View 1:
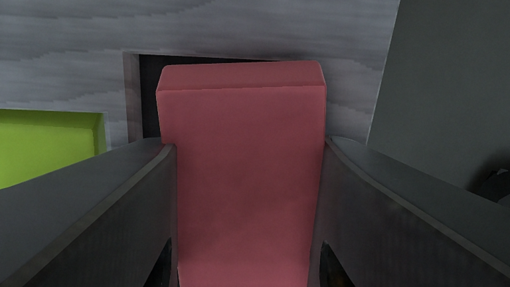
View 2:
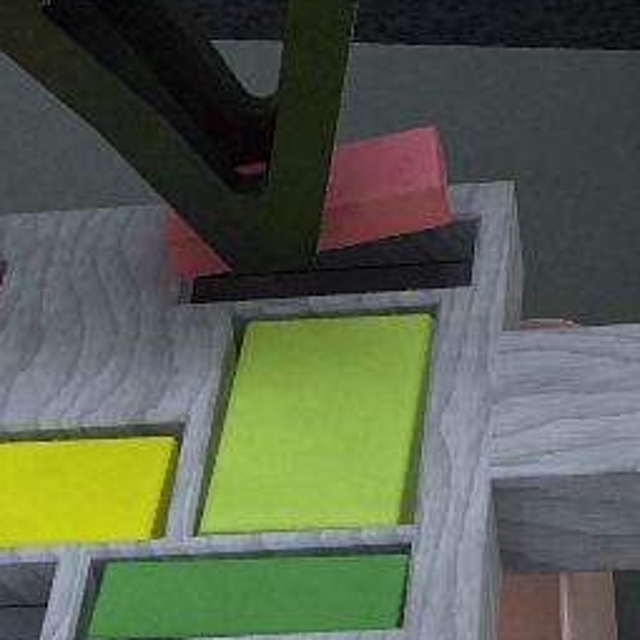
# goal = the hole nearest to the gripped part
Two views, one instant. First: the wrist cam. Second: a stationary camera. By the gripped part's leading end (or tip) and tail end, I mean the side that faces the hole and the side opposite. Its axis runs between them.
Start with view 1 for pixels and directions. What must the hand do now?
Swing the gripped part's tail end 6° away from the viewer, pivoting on its leading end. Twist it 6° clockwise, as seen from its tail end. Move the gripped part 5.1 mm to the left and 2.0 mm away from the viewer. Then slide it straight in.
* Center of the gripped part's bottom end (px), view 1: (247, 205)
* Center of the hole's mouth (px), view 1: (211, 198)
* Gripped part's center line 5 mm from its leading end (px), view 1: (247, 227)
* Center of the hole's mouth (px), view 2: (326, 258)
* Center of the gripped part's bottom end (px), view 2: (312, 223)
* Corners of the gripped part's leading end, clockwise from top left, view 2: (177, 221), (446, 164), (452, 225), (176, 283)
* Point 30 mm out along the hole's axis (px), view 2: (303, 86)
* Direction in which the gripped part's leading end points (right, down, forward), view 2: [0.26, 0.83, 0.49]
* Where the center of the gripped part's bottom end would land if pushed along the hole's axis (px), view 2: (315, 243)
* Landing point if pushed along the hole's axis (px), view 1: (246, 188)
